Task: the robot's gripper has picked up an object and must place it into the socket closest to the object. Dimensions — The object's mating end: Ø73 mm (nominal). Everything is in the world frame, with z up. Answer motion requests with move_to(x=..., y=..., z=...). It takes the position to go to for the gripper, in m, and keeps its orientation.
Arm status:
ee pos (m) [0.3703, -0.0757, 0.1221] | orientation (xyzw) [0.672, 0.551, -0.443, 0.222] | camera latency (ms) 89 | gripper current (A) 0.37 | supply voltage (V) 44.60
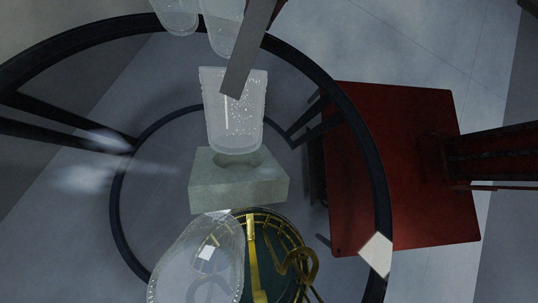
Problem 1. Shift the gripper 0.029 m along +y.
move_to(x=0.3703, y=-0.0467, z=0.1221)
